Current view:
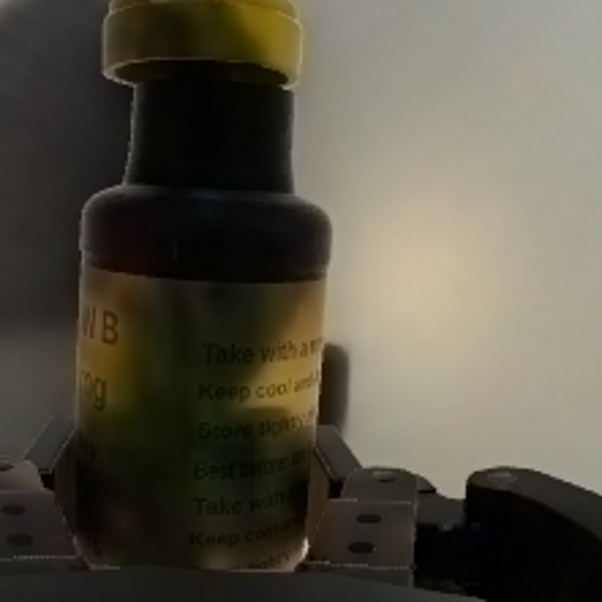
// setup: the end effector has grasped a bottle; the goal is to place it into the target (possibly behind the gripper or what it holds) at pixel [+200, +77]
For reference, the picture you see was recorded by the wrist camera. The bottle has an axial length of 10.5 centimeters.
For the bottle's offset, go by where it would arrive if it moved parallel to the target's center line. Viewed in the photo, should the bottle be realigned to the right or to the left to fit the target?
Left
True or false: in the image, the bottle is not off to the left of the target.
True
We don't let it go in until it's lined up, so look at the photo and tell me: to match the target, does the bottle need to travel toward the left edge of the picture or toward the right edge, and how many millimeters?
Toward the left edge, 3.0 mm
